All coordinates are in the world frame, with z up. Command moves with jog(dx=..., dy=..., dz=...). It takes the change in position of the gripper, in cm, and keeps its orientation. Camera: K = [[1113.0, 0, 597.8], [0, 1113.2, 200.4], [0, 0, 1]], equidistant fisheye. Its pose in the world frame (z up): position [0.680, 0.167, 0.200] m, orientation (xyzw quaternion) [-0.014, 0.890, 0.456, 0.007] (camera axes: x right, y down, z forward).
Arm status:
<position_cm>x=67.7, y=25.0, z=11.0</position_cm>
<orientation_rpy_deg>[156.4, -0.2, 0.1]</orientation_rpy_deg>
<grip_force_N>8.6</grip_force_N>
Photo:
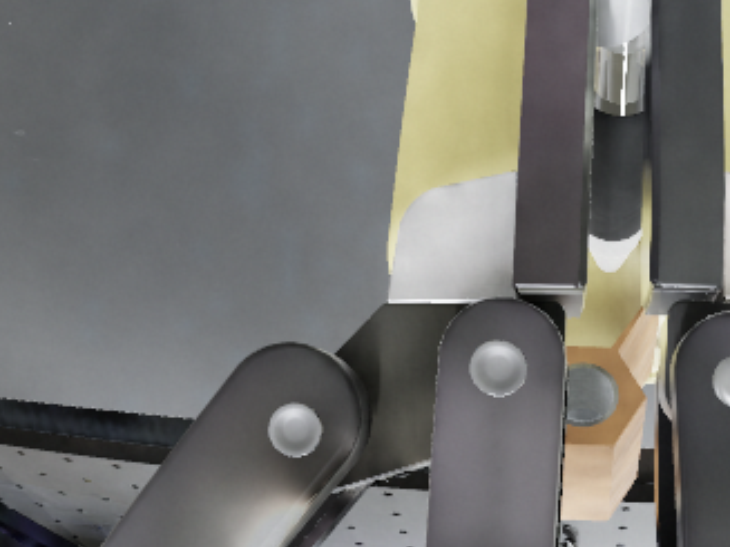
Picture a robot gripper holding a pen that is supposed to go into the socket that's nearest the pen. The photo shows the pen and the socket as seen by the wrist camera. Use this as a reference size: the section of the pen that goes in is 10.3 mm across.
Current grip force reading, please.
8.6 N
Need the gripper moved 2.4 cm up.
jog(dx=0.0, dy=0.0, dz=2.4)
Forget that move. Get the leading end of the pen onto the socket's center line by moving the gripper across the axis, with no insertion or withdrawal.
jog(dx=0.4, dy=0.0, dz=1.0)
